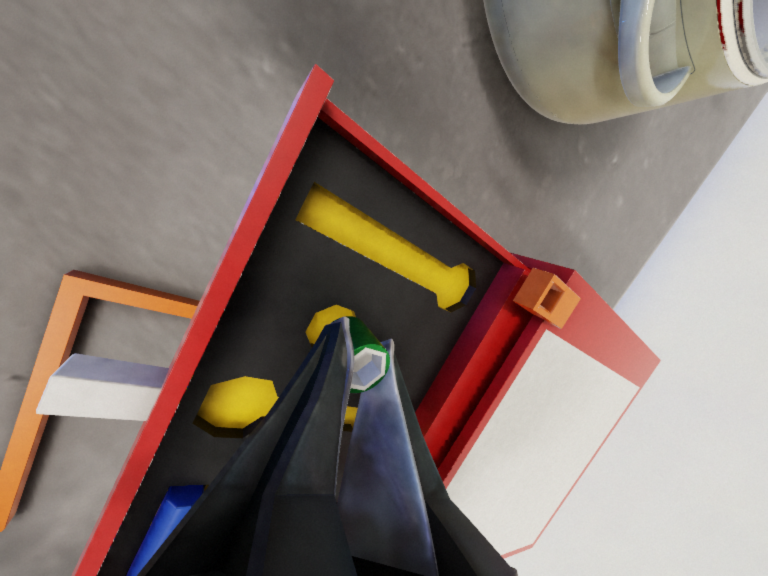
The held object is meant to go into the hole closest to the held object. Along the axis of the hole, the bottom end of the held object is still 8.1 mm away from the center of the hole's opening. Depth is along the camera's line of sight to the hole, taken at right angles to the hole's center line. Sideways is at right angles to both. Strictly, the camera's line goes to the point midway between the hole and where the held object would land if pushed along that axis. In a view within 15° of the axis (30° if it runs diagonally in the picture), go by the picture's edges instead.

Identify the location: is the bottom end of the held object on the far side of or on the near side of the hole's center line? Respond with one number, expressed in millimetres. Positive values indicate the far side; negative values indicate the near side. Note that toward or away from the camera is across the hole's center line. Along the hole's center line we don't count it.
1
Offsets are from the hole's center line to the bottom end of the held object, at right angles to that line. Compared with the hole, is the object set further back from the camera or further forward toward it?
Further back
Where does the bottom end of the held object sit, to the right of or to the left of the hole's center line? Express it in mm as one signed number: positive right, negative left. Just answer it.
2
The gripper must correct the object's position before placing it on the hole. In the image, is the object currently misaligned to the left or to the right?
To the right
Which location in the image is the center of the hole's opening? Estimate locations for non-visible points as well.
(333, 329)
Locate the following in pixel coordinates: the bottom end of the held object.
(344, 337)
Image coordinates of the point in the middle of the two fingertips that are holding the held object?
(358, 335)
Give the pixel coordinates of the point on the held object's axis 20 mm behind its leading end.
(361, 363)
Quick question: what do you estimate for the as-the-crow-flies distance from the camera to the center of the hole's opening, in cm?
13.0 cm
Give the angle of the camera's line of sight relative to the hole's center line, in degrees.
33°
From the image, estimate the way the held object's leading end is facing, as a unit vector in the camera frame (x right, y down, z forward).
[-0.45, -0.36, 0.82]
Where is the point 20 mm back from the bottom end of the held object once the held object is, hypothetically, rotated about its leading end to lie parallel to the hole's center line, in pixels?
(360, 362)
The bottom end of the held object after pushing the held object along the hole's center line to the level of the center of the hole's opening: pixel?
(339, 329)
